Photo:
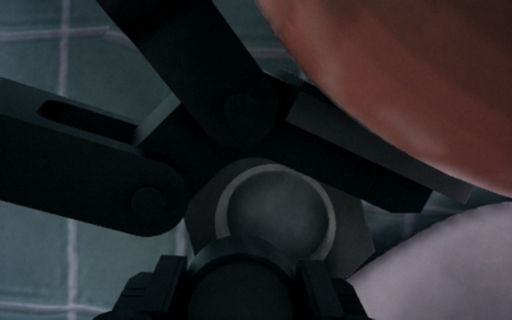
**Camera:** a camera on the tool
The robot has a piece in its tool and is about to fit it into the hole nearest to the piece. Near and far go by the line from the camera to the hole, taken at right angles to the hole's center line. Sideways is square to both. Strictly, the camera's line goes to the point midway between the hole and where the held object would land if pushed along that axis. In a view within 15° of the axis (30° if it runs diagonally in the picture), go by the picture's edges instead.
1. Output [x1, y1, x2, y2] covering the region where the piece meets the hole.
[100, 20, 400, 320]
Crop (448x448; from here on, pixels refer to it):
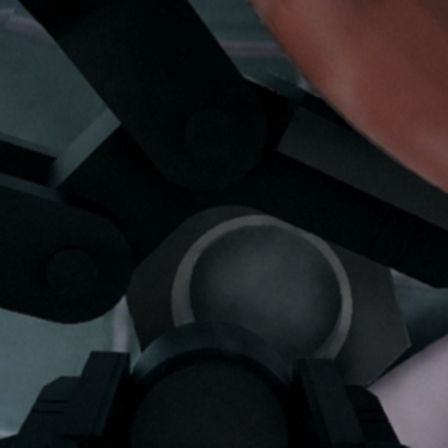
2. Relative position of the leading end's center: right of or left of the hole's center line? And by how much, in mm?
Left, 2.0 mm
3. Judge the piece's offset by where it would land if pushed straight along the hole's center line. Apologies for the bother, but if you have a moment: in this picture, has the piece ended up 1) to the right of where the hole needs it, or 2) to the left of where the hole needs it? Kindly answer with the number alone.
2
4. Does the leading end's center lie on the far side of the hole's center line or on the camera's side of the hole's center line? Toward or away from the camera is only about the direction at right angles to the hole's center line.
Far side
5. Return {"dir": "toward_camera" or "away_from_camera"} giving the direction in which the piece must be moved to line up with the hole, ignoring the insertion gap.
{"dir": "toward_camera"}
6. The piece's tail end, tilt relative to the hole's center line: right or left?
Right
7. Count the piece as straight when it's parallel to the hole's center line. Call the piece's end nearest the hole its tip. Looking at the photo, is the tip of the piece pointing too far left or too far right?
It's pointing too far left.
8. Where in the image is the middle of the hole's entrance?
(260, 304)
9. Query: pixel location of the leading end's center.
(209, 398)
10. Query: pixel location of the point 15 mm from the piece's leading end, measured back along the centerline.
(210, 434)
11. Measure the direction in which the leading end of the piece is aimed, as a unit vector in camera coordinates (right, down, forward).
[-0.03, -0.18, 0.98]
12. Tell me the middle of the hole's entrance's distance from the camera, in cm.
16.5 cm
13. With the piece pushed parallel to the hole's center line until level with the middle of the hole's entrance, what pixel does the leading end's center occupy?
(217, 381)
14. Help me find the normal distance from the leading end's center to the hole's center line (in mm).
17.8 mm
